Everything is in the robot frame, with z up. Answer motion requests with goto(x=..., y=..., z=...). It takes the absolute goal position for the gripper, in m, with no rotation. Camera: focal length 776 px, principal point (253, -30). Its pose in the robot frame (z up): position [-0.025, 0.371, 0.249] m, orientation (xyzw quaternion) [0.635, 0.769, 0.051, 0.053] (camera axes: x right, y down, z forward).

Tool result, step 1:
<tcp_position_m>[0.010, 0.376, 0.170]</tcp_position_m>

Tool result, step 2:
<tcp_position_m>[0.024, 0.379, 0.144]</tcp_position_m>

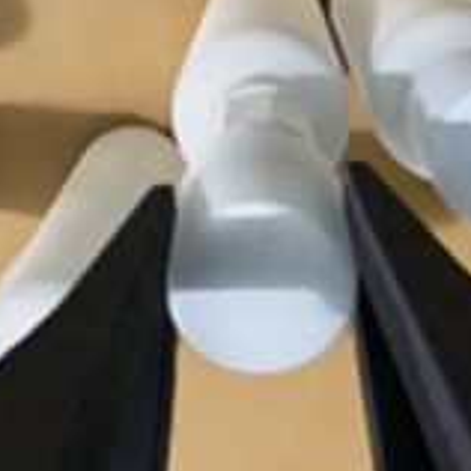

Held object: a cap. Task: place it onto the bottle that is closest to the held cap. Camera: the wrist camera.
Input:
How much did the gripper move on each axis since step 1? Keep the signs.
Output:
[0.014, 0.003, -0.026]

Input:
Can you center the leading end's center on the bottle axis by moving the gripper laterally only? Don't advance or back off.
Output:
goto(x=0.022, y=0.379, z=0.144)

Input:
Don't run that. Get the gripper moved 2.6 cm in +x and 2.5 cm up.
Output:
goto(x=0.050, y=0.379, z=0.169)
